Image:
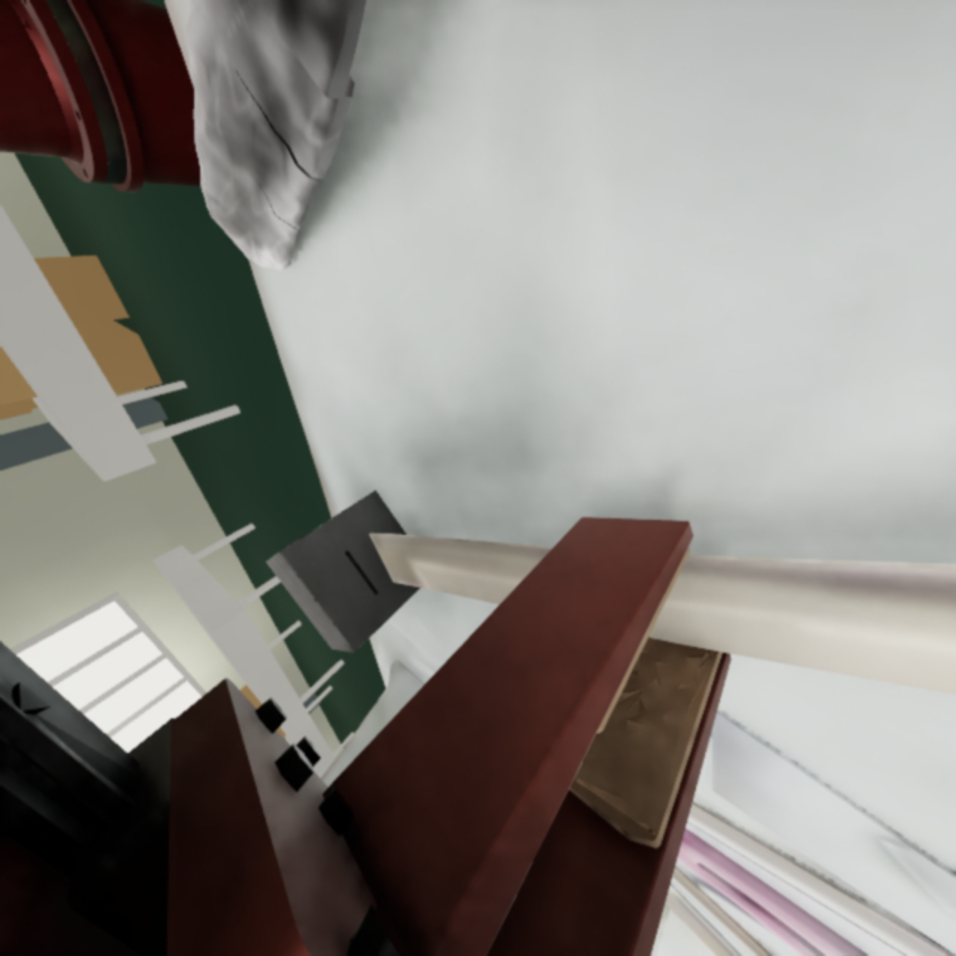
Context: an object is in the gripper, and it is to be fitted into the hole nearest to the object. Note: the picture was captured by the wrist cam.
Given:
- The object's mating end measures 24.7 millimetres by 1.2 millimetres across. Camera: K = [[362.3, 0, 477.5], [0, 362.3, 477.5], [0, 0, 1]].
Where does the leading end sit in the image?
(381, 557)
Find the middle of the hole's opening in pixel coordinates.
(361, 573)
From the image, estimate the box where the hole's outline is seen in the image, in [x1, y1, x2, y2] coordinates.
[344, 550, 378, 595]
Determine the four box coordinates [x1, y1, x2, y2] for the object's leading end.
[368, 533, 394, 582]
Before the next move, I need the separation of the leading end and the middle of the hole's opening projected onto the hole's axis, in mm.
18.0
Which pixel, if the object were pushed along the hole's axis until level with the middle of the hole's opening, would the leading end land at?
(366, 563)
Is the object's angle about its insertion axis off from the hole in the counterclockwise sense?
No.
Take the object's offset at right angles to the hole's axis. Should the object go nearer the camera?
Yes
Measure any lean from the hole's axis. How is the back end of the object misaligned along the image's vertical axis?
Tilted down
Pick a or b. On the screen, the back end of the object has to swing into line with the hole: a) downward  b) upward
b
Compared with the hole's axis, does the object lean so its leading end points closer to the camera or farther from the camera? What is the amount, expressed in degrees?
4° closer
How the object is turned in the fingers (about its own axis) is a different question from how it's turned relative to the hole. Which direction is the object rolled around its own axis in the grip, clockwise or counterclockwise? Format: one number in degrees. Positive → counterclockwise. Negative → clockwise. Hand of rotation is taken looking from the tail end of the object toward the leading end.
-7
